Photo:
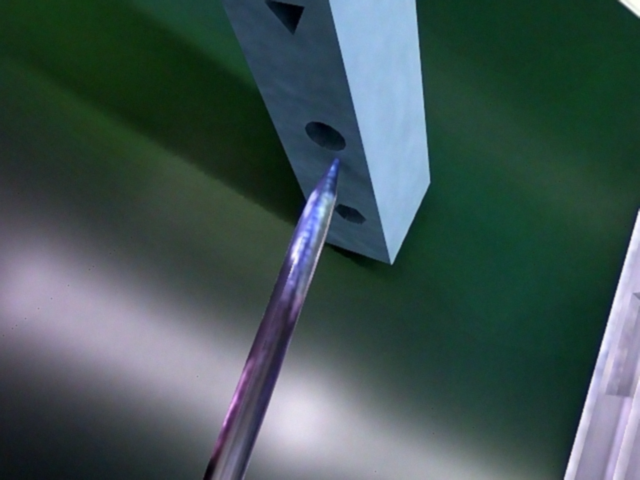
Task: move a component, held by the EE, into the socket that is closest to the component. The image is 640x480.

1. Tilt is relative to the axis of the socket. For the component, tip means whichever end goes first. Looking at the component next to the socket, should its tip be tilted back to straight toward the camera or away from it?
Its tip should be tilted back toward the camera.

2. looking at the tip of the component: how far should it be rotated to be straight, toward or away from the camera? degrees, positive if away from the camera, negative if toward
-7°

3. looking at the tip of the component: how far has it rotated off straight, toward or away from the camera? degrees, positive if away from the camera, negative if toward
+7°

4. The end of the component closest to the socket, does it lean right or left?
It leans left.

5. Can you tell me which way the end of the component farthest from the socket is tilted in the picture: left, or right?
Right

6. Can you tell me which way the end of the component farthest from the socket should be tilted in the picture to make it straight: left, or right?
Left

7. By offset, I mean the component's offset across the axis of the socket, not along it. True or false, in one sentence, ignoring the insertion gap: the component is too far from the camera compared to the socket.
True, it is too far from the camera.

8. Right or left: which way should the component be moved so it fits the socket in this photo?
left
